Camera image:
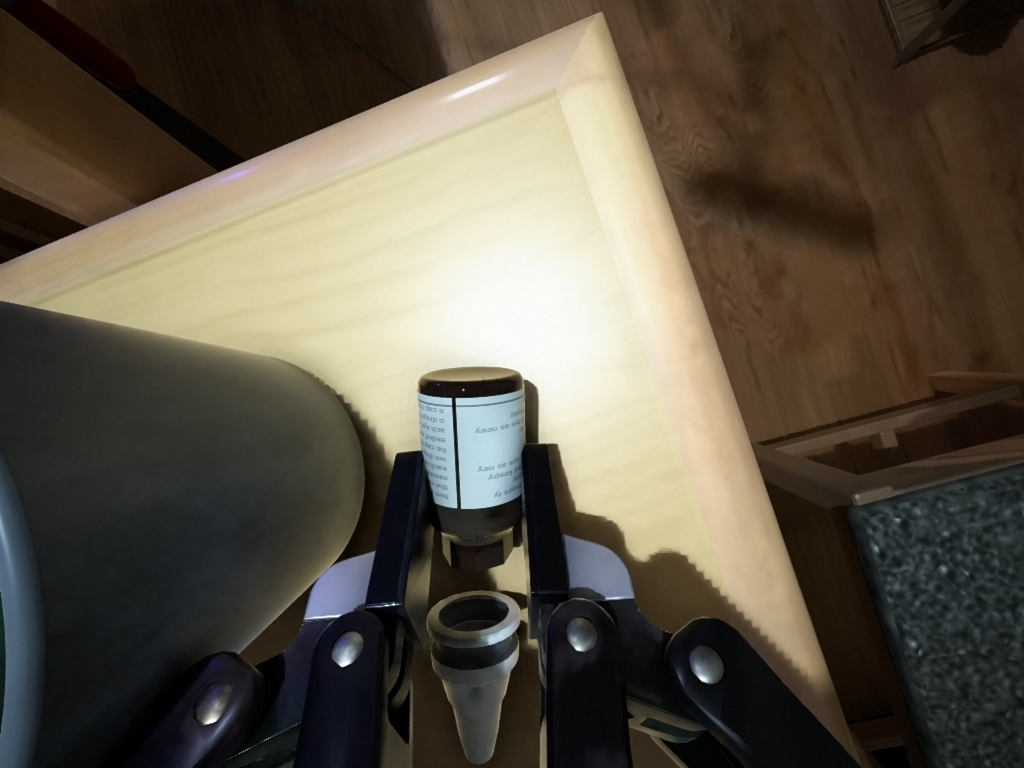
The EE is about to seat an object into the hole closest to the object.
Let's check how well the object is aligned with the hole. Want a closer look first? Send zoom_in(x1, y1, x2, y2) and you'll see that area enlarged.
zoom_in(310, 270, 680, 640)
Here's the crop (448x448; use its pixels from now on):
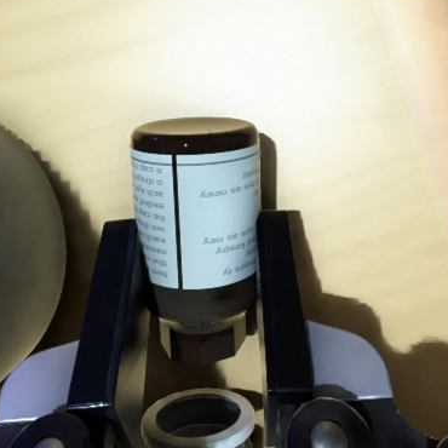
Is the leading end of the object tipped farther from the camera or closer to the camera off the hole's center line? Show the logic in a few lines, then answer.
If it were straight, the object would be seen about 70° from end-on
It's seen about 59° from end-on
Its tail end leans 70 - 59 = 11° closer to the camera, so its leading end points farther from the camera
Final answer: Farther
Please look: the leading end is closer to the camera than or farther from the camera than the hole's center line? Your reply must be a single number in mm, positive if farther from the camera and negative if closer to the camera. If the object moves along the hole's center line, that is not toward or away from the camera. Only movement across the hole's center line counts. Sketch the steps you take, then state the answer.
Leading end at (203, 340), hole at (198, 413)
Gap along the axis ≈ 17.0 mm
Pushed straight in, it lands at (207, 419)
Its miss has a component of 6.4 px closer to the camera
Scale that way ≈ 2.37 px/mm
Offset = 6.4 / 2.37 = 2.7 mm
Final answer: -2.7
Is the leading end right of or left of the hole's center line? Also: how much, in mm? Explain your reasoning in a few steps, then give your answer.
Leading end at (203, 340), hole at (198, 413)
Gap along the axis ≈ 17.0 mm
Pushed straight in, it lands at (207, 419)
Its miss has a component of 8.4 px right
Scale that way ≈ 4.61 px/mm
Offset = 8.4 / 4.61 = 1.8 mm
Final answer: Right, 1.8 mm
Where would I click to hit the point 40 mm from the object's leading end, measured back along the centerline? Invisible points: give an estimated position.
(195, 159)
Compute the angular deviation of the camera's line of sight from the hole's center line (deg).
63°
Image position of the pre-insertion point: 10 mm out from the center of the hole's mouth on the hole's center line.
(196, 368)
